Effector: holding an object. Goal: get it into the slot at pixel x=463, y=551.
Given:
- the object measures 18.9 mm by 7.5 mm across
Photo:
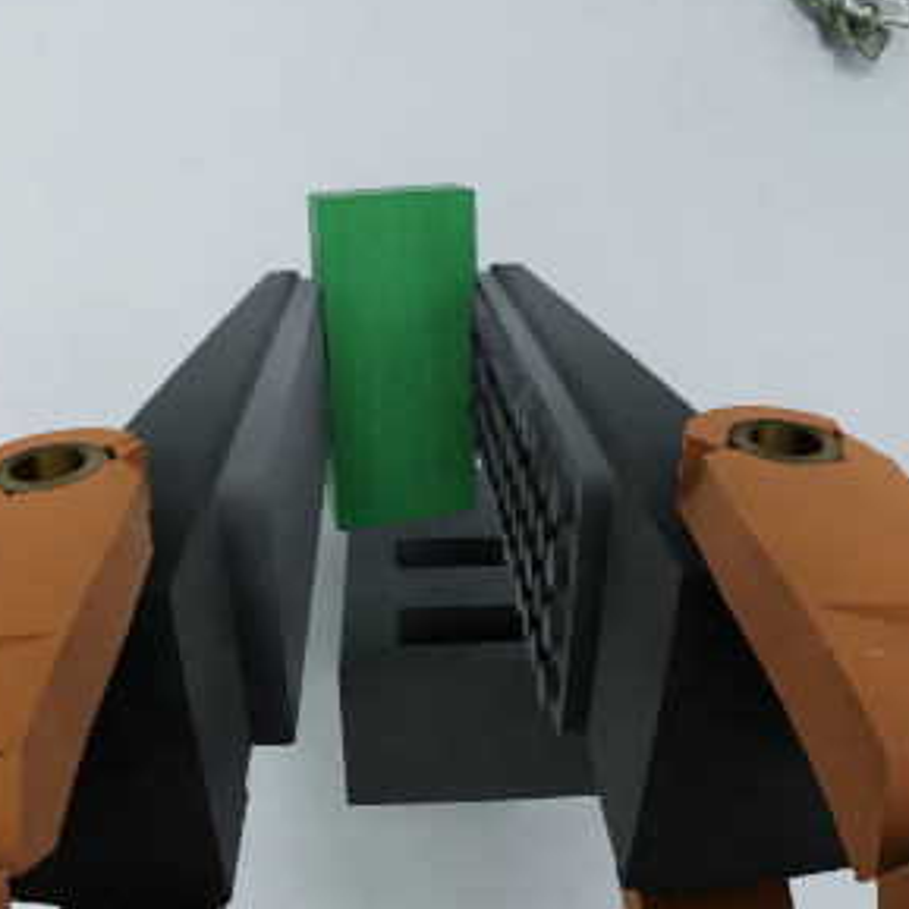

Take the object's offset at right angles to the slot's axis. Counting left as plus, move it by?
-8.7 mm

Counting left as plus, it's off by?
8.7 mm

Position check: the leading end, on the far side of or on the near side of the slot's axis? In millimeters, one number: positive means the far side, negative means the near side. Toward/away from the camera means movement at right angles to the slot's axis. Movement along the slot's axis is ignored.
-4.0

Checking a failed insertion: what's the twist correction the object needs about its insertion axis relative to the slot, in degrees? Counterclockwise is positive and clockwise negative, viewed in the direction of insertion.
-14.6°

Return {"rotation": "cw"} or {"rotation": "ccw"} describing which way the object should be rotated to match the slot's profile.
{"rotation": "cw"}

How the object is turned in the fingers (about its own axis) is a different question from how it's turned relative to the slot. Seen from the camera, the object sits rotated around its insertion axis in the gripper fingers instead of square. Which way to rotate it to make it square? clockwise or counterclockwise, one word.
clockwise

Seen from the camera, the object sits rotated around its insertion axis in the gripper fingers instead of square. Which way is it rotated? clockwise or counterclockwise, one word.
counterclockwise

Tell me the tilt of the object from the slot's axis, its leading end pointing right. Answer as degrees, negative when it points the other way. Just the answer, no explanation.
0.3

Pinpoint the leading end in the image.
(401, 510)

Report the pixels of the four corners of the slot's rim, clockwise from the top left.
(395, 539), (527, 535), (535, 564), (395, 568)

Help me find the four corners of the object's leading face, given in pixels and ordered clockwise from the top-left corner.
(326, 508), (458, 488), (477, 512), (338, 534)

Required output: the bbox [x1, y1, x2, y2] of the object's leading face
[326, 488, 477, 534]

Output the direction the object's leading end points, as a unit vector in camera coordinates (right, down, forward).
[0.05, 0.88, 0.46]

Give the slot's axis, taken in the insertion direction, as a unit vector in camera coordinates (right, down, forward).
[0.04, 0.88, 0.47]

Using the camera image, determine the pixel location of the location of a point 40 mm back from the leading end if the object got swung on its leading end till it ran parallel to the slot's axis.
(393, 210)

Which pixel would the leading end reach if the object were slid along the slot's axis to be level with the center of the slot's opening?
(402, 566)
